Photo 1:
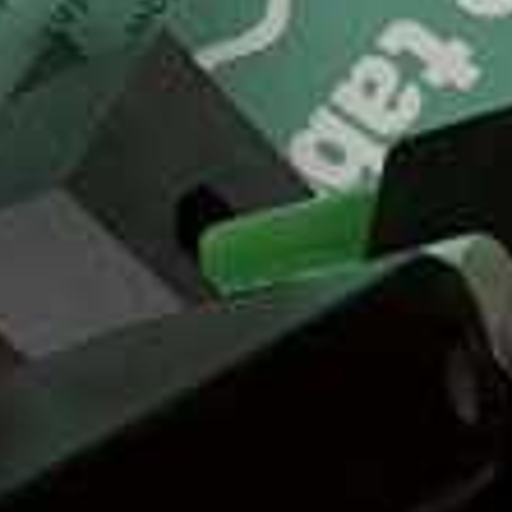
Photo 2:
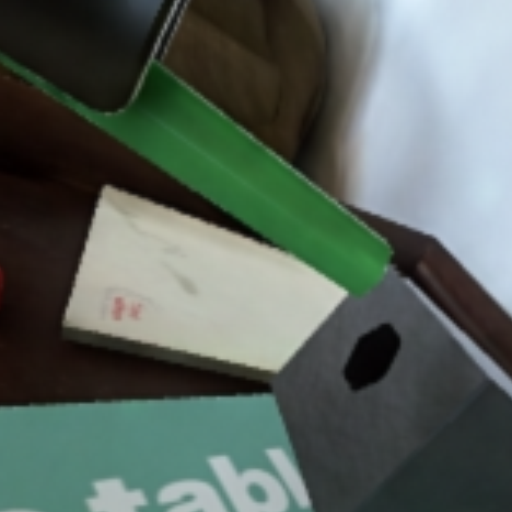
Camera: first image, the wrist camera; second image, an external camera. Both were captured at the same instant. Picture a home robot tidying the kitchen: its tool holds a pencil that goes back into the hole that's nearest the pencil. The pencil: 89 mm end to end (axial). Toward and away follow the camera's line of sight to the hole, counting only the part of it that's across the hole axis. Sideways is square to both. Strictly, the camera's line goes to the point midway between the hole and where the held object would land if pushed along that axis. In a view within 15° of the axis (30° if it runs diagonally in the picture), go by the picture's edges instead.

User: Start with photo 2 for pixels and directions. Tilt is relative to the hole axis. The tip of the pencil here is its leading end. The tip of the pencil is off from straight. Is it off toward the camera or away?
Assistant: toward
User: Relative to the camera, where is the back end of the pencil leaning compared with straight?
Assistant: Away from the camera
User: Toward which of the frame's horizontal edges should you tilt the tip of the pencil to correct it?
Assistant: Toward the bottom edge
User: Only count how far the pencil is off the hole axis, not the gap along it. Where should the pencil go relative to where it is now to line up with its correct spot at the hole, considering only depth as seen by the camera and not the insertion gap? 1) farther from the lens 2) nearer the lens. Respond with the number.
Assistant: 1
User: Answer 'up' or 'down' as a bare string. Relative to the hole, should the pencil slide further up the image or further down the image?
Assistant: down
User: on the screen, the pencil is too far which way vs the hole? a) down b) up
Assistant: b
